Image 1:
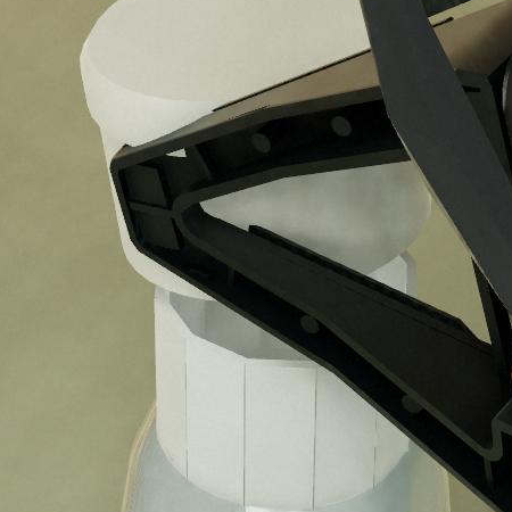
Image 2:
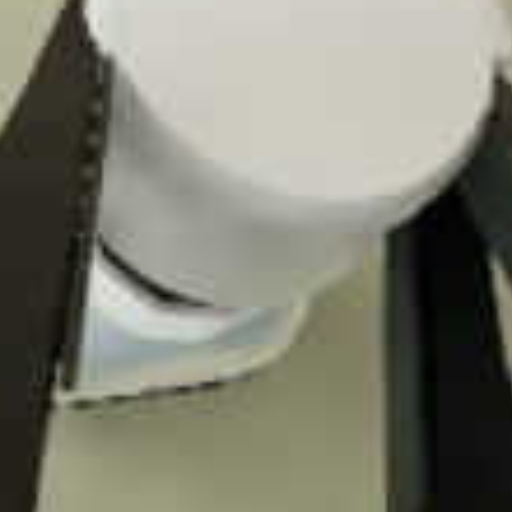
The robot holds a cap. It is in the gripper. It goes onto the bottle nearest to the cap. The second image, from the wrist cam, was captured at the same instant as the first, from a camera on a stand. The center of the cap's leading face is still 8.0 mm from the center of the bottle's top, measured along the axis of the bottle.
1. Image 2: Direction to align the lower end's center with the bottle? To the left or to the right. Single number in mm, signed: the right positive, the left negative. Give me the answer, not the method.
-1.6

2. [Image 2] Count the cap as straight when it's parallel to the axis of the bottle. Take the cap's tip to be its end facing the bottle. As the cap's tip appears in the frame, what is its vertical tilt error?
Tip tilted down

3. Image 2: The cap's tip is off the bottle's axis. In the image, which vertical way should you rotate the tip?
Up

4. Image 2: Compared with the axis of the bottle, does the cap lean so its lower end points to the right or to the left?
Left

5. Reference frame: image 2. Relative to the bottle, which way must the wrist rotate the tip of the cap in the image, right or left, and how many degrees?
Right, 4 degrees

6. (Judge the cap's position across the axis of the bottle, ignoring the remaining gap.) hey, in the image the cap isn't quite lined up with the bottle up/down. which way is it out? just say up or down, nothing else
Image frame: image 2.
up
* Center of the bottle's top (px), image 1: [285, 280]
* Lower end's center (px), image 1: [276, 223]
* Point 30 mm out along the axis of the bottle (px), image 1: [288, 106]
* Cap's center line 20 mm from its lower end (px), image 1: [256, 96]
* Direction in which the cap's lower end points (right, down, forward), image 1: [0.16, 0.85, 0.51]
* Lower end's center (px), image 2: [228, 147]
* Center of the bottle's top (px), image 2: [205, 179]
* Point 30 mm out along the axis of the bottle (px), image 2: [253, 112]
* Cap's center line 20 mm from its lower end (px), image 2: [273, 68]
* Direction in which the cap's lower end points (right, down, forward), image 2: [-0.25, 0.56, 0.79]
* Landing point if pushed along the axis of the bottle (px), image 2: [216, 163]
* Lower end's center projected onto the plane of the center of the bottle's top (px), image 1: [276, 268]

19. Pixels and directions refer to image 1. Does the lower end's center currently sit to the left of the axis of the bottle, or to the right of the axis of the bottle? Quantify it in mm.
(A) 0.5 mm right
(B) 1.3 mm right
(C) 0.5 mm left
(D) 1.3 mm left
D

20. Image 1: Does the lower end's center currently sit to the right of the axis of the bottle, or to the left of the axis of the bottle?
Left

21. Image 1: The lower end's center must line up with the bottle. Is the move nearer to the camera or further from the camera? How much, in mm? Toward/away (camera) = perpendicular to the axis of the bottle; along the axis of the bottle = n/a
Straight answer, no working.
2.4 mm nearer

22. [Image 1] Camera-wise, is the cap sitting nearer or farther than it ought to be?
farther
